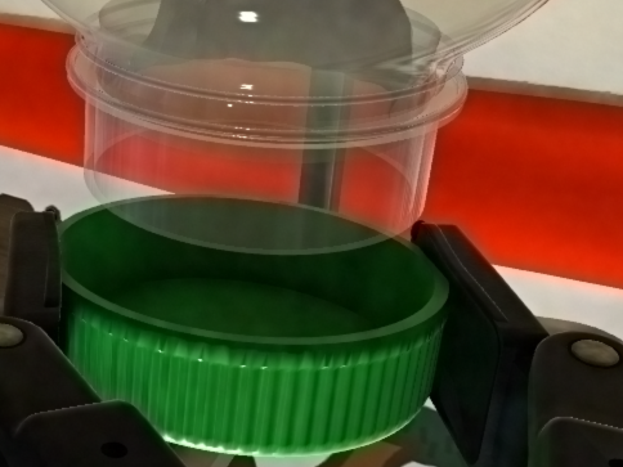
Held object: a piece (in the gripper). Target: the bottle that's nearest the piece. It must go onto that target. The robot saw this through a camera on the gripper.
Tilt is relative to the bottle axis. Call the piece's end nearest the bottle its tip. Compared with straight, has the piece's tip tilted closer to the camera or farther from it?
Farther from the camera.
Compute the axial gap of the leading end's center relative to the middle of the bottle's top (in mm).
10
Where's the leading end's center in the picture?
(240, 255)
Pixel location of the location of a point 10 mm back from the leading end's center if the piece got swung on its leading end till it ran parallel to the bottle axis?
(235, 313)
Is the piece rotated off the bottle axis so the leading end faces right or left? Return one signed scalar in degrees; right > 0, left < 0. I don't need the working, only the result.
0
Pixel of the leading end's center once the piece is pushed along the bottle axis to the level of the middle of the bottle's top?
(245, 195)
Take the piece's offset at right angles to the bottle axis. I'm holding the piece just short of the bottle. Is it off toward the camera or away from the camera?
It's off toward the camera.
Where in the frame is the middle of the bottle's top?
(249, 178)
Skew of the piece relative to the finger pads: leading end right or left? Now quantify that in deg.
0°
